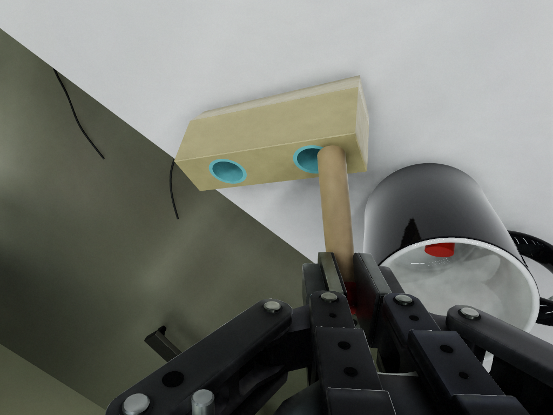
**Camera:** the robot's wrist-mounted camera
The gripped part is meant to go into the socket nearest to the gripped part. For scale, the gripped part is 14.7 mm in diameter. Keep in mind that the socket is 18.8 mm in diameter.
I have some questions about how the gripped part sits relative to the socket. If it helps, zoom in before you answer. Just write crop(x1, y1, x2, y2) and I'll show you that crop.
crop(270, 100, 400, 230)
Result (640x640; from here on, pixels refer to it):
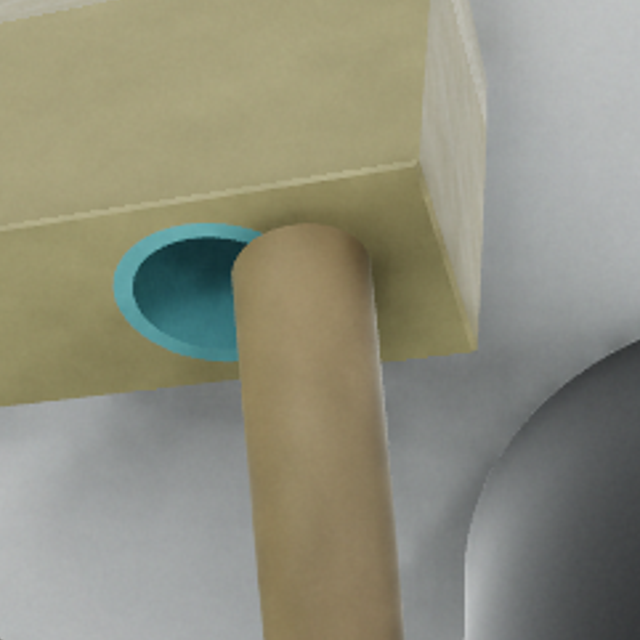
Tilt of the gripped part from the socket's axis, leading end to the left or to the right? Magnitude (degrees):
Left, 8°
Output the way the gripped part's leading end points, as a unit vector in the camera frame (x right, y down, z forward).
[0.01, -0.82, 0.57]
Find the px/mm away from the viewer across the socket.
5.9
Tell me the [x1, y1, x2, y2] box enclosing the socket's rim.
[133, 237, 301, 349]
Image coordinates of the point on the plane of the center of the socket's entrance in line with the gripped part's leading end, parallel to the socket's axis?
[302, 258]
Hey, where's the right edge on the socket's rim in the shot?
[301, 304]
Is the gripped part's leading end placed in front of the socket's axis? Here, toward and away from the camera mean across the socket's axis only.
Yes
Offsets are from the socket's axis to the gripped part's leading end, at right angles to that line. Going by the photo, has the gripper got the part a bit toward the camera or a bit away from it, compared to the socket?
A bit toward the camera, 7.5 mm.
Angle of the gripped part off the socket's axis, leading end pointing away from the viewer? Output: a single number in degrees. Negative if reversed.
1
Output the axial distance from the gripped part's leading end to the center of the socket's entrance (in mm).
1.9 mm
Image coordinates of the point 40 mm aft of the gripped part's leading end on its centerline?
[329, 587]
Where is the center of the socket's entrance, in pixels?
[216, 295]
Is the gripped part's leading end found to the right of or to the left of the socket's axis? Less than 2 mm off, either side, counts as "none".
Right
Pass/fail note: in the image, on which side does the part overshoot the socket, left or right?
Right
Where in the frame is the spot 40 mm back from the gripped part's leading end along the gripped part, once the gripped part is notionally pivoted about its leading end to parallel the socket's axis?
[266, 586]
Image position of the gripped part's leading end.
[301, 271]
